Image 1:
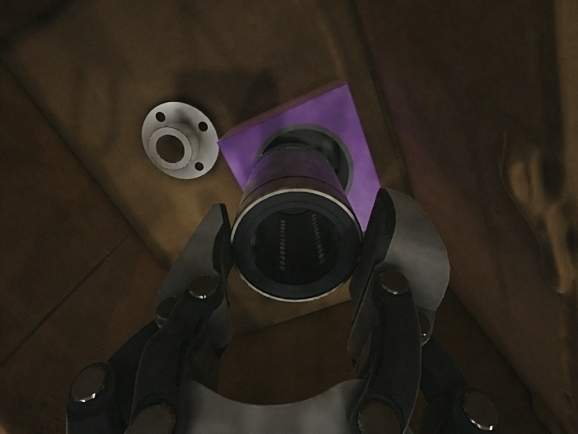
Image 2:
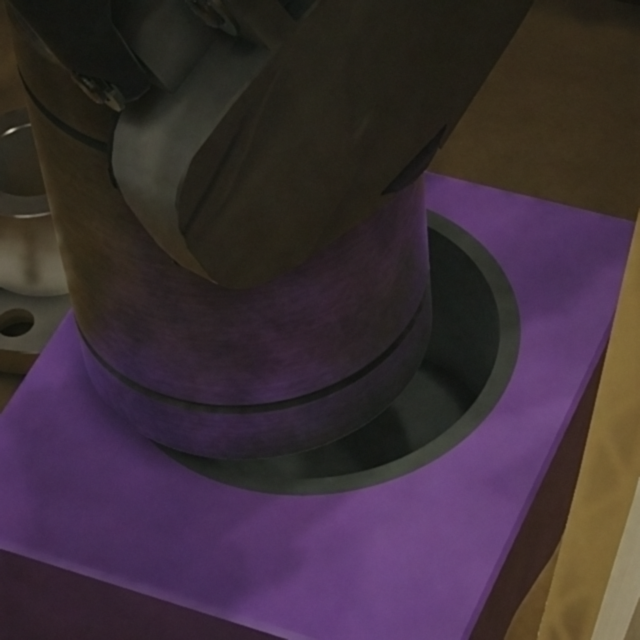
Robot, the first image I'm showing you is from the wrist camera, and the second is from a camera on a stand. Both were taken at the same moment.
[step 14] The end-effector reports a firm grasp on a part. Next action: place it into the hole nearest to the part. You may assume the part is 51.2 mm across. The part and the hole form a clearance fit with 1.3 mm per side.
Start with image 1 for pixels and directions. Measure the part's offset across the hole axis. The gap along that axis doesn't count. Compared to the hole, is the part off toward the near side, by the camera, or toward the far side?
Toward the far side, 5.3 mm.

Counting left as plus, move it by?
-6.5 mm

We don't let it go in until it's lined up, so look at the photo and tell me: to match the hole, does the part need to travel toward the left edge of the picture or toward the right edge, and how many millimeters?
Toward the right edge, 6.5 mm

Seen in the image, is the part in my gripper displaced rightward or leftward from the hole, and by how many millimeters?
Leftward, 6.5 mm
